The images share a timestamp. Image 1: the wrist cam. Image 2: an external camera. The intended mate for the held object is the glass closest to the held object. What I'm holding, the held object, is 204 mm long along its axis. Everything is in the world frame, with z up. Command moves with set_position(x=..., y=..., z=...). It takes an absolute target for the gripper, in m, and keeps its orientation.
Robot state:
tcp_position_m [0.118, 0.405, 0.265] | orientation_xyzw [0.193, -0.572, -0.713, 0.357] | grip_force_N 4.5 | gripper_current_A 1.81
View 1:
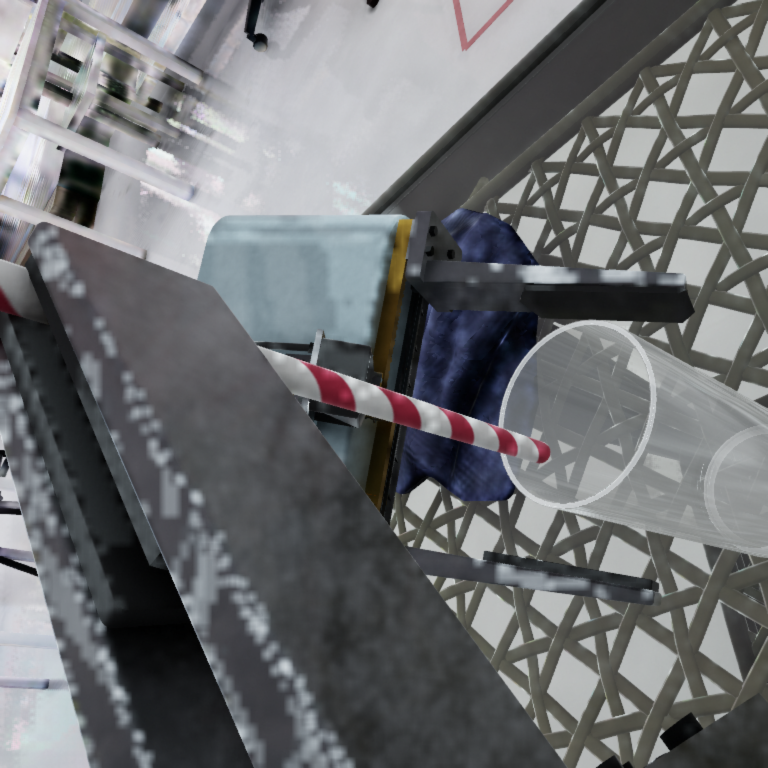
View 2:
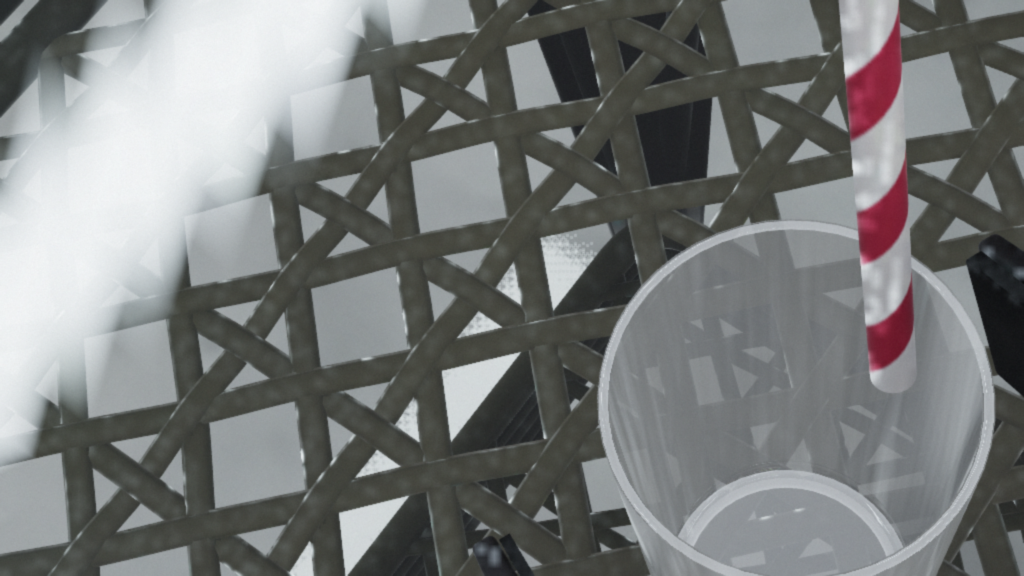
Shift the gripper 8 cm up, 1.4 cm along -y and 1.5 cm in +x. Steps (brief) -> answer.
Now at [0.118, 0.405, 0.265]
Move by [0.015, -0.014, 0.080]
x: 0.118 + 0.015 = 0.133
y: 0.405 - 0.014 = 0.391
z: 0.265 + 0.080 = 0.345
Answer: set_position(x=0.133, y=0.391, z=0.345)
